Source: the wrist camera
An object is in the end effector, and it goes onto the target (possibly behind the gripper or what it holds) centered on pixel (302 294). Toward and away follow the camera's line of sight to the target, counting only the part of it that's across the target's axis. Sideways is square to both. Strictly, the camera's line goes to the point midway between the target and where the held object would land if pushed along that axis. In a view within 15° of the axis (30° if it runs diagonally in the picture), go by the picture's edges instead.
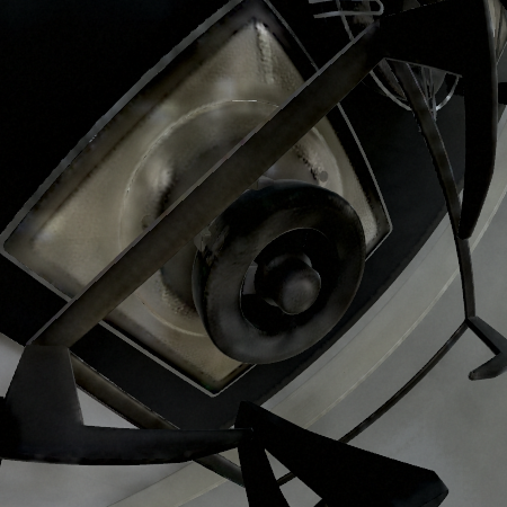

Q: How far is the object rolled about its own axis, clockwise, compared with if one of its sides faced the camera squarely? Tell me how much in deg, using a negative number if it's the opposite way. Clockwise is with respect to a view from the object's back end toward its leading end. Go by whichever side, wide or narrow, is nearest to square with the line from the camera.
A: 8

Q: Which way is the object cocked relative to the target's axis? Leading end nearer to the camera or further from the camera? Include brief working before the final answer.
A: If it were straight, the object would be seen about 59° from end-on
It's seen about 51° from end-on
Its back end leans 59 - 51 = 8° nearer to the camera, so its leading end points further from the camera
Final answer: Further

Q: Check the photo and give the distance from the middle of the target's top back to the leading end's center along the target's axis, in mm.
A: 40.8 mm

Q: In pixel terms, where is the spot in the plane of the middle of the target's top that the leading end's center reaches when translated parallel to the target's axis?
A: (300, 296)
